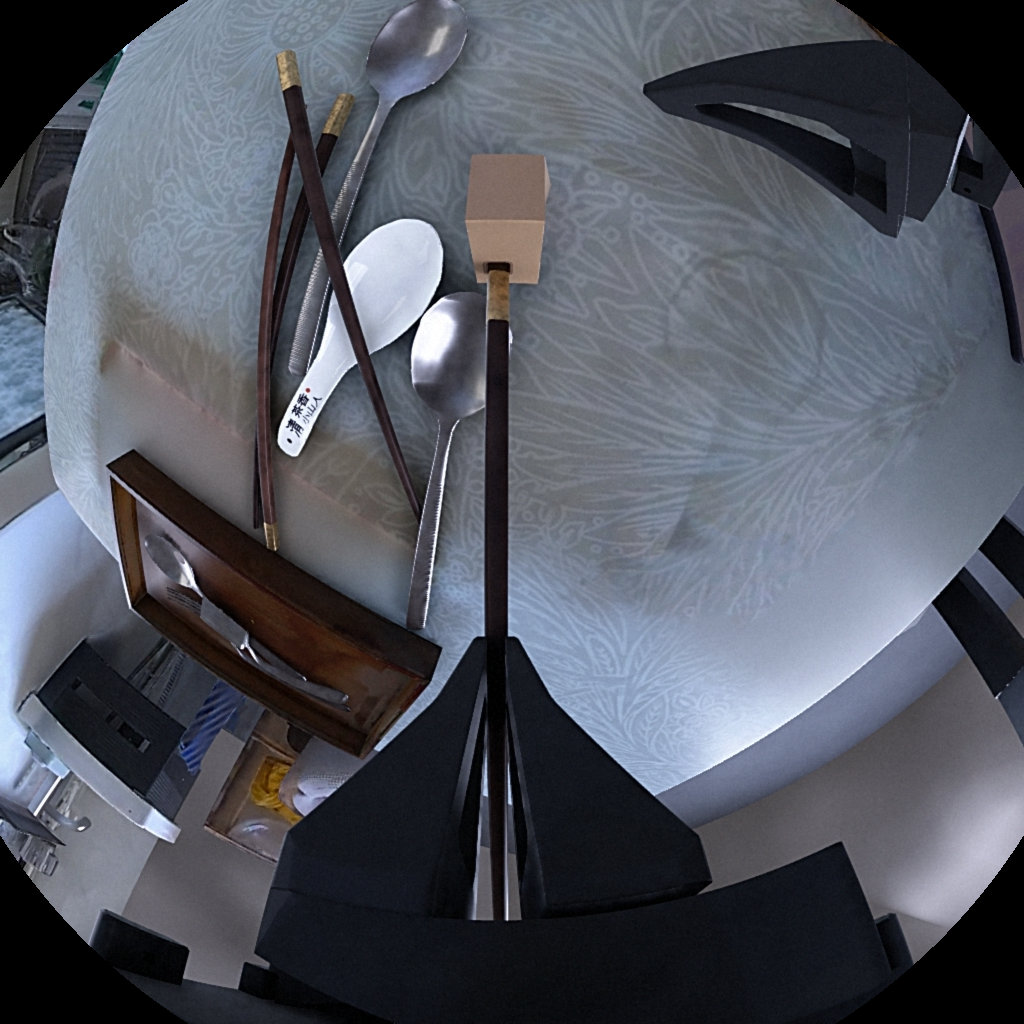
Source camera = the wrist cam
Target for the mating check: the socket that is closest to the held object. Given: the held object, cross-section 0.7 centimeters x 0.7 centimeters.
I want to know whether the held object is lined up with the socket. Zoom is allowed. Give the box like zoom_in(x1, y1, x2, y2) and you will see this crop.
zoom_in(420, 230, 550, 360)
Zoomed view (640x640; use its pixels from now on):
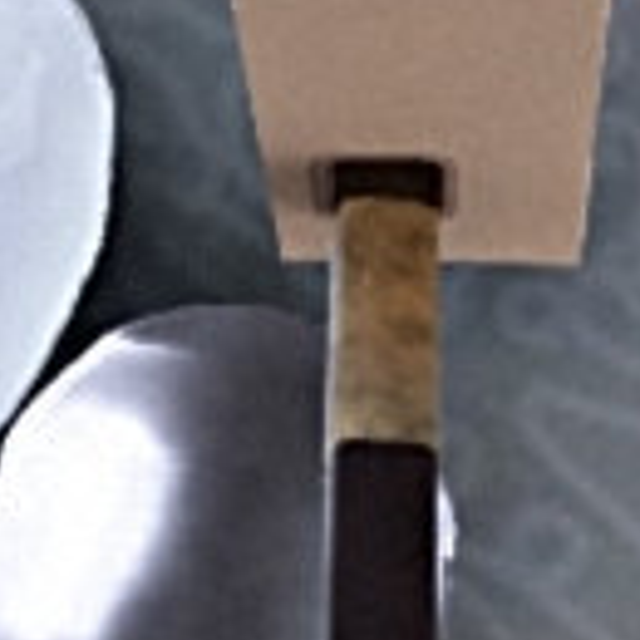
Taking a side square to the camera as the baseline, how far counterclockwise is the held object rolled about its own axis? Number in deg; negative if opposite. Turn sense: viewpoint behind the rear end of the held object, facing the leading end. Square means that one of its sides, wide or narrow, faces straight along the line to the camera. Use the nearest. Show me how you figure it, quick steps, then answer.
Across its leading end, its midline runs from (335, 218) to (435, 227)
Square to the camera, that would run from (334, 222) to (435, 223)
So it's rolled about 7° clockwise
Final answer: -7
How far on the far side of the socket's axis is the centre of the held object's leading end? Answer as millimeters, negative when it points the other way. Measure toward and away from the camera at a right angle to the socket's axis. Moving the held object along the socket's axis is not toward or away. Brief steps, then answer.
Leading end at (385, 222), socket at (384, 188)
Gap along the axis ≈ 2.7 mm
Pushed straight in, it lands at (386, 190)
Its miss has a component of 1.8 px away from the camera
Scale that way ≈ 6.67 px/mm
Offset = 1.8 / 6.67 = 0.3 mm
Final answer: 0.3
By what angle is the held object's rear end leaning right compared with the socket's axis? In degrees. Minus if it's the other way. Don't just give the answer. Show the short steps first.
Leading end at (385, 222)
30 mm back along its center line: (380, 572)
If it were straight, that would be at (369, 617)
The difference has a component of 9.1 px right
At about 15.59 px/mm, that's 9.1 / 15.59 = 0.6 mm
Its rear end leans asin(0.6 / 30) = 1° that way, so its leading end points left
Final answer: 1
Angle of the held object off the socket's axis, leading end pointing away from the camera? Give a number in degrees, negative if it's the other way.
13
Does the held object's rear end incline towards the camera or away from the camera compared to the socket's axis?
towards
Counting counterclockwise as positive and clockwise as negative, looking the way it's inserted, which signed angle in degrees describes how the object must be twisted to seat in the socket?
10°
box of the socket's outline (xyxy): [318, 158, 446, 216]
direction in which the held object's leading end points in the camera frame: [0.00, -0.99, 0.16]
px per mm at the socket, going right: 14.4
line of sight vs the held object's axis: 48°
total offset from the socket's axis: 0.3 mm
